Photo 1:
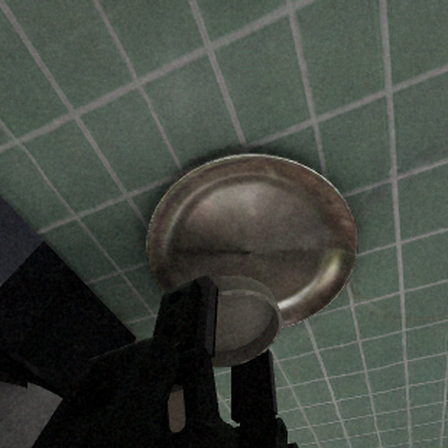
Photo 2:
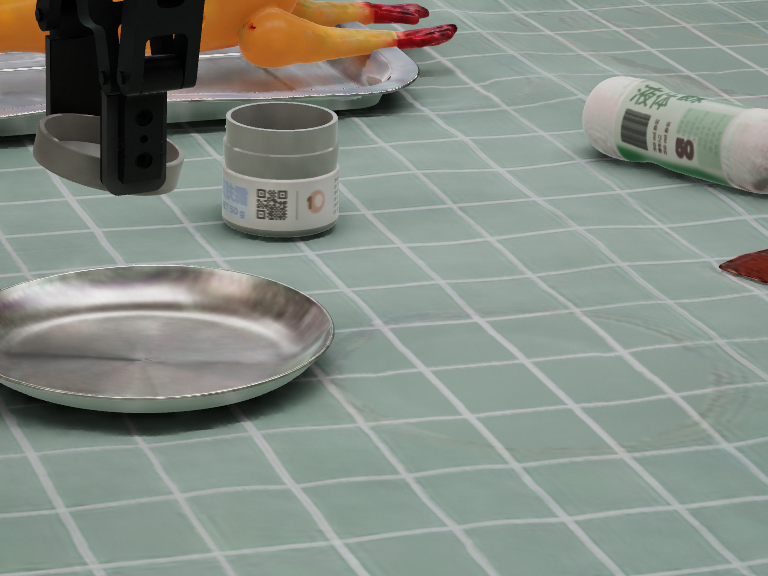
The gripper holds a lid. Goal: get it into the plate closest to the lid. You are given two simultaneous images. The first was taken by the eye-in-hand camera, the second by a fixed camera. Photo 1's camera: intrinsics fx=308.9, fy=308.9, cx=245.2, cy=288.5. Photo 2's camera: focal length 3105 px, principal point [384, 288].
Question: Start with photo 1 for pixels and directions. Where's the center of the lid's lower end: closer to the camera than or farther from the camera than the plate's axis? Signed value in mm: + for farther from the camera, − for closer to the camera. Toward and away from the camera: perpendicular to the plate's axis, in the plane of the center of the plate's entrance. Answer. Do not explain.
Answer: -7.3

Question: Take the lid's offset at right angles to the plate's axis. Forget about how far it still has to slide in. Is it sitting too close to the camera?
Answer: Yes

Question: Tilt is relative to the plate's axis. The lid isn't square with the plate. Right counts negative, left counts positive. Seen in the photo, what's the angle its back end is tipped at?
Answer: -13°

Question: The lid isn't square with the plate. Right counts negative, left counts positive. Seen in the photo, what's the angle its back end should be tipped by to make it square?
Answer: 13°

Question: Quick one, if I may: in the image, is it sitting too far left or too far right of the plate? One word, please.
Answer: left

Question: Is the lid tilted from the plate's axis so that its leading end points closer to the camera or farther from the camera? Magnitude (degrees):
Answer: 1 degree farther
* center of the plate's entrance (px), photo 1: [250, 263]
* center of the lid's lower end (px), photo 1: [226, 316]
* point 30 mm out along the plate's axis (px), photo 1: [251, 292]
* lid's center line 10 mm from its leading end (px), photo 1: [229, 330]
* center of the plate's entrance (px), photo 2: [140, 330]
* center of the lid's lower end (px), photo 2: [104, 169]
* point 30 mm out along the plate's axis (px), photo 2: [141, 251]
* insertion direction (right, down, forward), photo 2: [-0.03, 0.95, 0.32]
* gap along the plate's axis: 57.8 mm
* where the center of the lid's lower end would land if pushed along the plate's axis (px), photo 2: [105, 322]
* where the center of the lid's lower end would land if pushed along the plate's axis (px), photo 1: [229, 253]

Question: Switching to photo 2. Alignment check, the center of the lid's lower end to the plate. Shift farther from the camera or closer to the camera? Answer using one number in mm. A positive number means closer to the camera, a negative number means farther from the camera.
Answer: 9.2

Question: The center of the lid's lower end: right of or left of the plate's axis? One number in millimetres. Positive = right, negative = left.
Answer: -12.9

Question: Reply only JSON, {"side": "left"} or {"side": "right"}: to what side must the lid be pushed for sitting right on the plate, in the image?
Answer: {"side": "right"}
